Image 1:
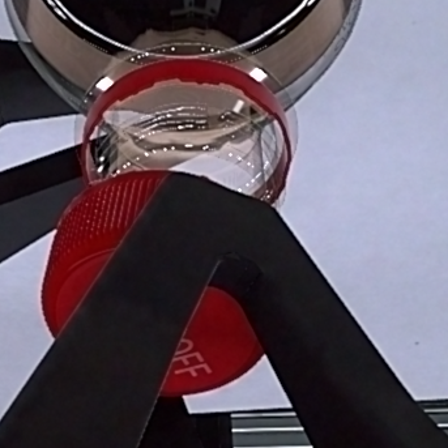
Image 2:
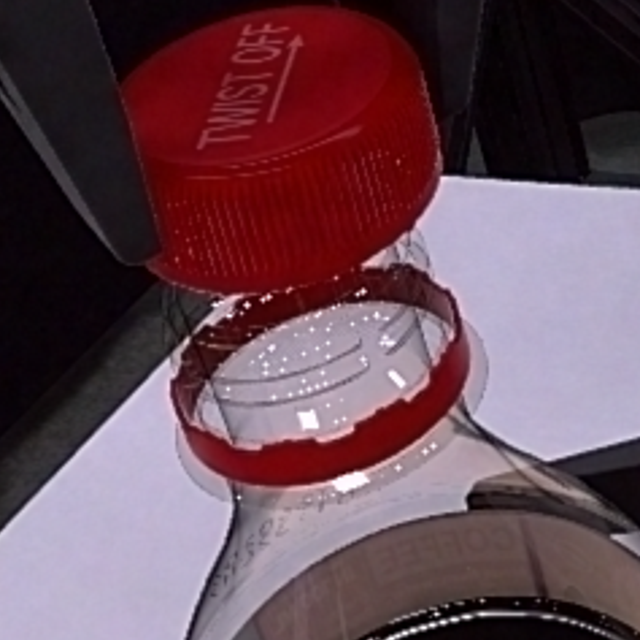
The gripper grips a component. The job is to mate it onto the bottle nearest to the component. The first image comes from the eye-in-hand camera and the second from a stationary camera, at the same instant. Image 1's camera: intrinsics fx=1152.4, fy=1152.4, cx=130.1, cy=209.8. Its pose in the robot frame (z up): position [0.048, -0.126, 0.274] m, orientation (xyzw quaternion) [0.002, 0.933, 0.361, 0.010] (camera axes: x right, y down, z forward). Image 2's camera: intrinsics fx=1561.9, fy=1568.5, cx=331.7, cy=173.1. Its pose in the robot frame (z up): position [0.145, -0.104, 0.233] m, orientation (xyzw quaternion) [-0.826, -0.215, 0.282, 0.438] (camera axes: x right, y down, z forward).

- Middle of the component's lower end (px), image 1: [166, 256]
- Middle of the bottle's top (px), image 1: [187, 216]
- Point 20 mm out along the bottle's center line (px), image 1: [190, 326]
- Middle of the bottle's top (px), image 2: [280, 256]
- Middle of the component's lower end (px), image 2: [285, 194]
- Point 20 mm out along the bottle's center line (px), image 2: [216, 74]
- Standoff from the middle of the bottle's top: 7.0 mm
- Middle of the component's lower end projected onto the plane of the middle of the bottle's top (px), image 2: [307, 256]
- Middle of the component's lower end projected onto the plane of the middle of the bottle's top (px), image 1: [166, 220]

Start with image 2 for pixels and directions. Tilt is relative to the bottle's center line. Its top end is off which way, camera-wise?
Toward the camera.

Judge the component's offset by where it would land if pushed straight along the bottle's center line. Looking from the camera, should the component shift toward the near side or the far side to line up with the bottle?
Far side

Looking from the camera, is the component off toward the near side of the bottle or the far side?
Near side

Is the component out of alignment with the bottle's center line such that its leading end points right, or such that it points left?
Left

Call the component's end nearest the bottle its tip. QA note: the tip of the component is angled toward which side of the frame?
Left
